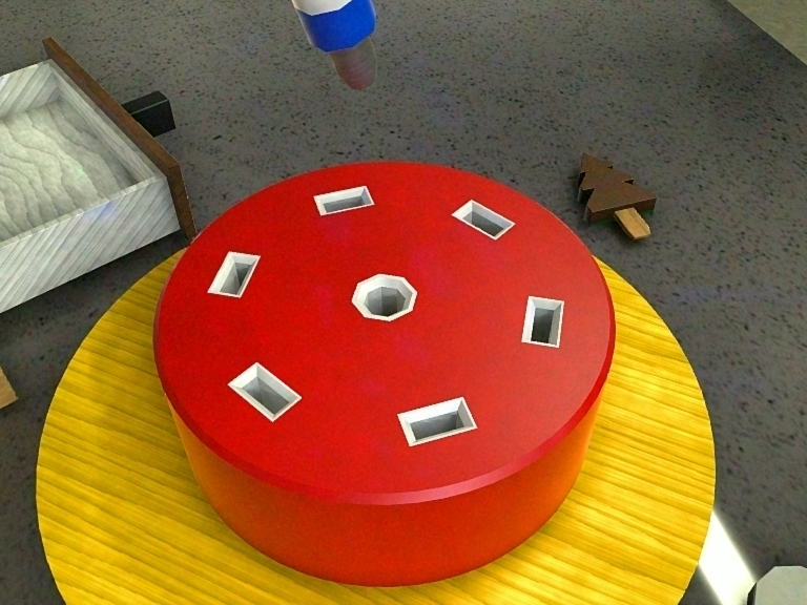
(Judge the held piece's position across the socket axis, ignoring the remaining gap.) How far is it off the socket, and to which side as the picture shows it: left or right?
3 mm to the left

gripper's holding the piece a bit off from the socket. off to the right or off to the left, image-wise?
to the left

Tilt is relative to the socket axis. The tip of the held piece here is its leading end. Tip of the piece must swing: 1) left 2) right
1

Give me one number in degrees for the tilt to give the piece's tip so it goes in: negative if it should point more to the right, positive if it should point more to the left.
+15°

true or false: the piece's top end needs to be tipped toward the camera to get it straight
false

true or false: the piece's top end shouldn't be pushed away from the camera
false

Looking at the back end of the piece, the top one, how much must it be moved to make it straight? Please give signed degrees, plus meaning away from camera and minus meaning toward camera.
+5°

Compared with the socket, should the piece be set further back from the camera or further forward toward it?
Further forward

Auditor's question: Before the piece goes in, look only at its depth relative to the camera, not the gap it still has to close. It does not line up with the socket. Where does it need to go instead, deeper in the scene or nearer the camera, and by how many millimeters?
Nearer the camera, 8 mm

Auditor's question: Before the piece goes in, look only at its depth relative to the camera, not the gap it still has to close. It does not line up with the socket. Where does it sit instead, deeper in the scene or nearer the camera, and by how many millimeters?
Deeper in the scene, 8 mm
